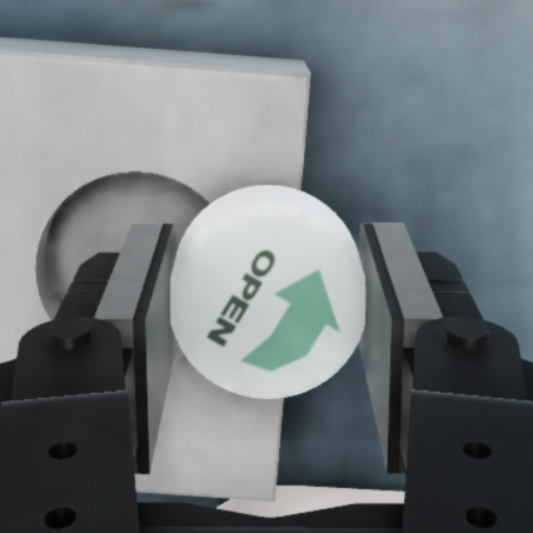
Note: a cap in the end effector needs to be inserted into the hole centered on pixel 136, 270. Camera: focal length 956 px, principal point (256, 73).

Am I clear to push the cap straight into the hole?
No. Shift the cap 23 mm to the left and 4 mm further from the camera. Then guide it straight in.

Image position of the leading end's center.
(267, 277)

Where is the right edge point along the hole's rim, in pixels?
(235, 287)

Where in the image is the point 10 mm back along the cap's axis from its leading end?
(267, 296)

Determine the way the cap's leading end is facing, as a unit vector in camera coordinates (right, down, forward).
[0.01, -0.09, 1.00]

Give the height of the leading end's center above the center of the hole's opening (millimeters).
5 mm

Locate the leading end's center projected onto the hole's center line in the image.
(133, 279)

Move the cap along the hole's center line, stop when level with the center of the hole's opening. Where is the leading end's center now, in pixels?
(267, 268)
